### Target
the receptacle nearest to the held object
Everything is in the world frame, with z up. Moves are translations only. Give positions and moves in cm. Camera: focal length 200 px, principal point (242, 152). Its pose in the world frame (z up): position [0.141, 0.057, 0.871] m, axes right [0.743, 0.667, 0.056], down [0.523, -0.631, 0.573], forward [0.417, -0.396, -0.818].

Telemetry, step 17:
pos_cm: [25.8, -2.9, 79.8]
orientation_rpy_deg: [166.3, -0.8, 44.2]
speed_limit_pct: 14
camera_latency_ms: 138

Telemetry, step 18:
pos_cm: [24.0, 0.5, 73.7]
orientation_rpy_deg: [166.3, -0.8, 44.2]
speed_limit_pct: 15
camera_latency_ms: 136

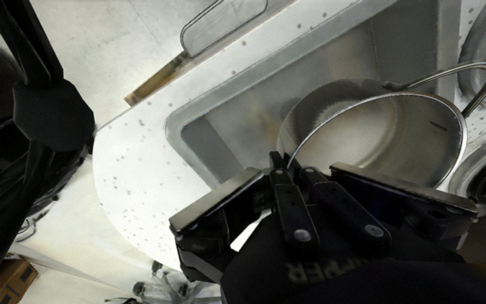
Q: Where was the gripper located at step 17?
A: [25.8, -2.9, 79.8]
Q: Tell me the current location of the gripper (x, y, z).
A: [24.0, 0.5, 73.7]
